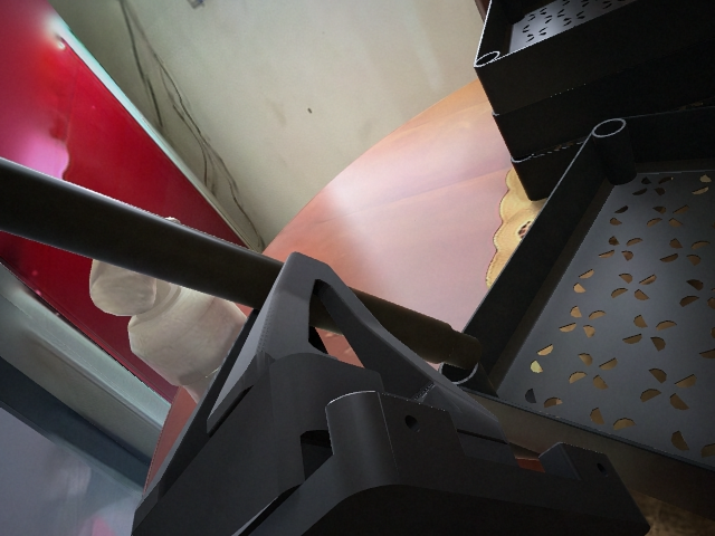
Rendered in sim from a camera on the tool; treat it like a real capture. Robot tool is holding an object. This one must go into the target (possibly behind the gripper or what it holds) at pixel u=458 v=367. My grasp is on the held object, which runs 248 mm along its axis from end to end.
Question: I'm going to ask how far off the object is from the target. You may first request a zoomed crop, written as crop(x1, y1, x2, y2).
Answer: crop(390, 220, 560, 390)
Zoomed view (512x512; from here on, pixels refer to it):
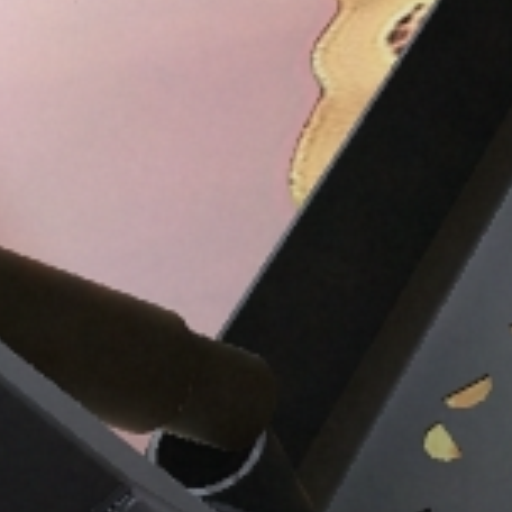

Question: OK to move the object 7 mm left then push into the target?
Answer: Not yet. Tilt the object's rear end 28° right and 8° farther from the camera, pivoting on its leading end. Then make that move, and guide it straight in.
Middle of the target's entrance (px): (205, 444)
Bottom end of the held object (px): (240, 401)
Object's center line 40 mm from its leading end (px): (15, 325)
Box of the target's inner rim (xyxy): [157, 403, 254, 487]
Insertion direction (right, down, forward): [0.49, 0.71, 0.51]
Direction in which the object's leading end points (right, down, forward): [0.80, 0.32, 0.51]
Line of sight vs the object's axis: 44°
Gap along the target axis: 4 mm
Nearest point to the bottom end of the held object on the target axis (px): (195, 428)
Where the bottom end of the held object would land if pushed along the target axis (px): (250, 418)
